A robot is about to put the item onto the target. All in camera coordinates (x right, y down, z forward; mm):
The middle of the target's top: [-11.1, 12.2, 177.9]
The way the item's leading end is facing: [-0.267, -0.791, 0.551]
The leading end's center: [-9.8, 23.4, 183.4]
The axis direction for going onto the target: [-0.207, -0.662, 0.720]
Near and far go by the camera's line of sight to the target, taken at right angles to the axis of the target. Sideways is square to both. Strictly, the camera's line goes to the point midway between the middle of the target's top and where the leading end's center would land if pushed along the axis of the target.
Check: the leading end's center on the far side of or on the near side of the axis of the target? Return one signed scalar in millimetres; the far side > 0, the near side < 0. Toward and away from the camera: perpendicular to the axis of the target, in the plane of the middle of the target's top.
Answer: +11.9
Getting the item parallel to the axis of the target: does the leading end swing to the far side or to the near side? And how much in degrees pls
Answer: Far side, 12°
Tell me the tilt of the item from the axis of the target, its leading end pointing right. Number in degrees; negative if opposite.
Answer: -2
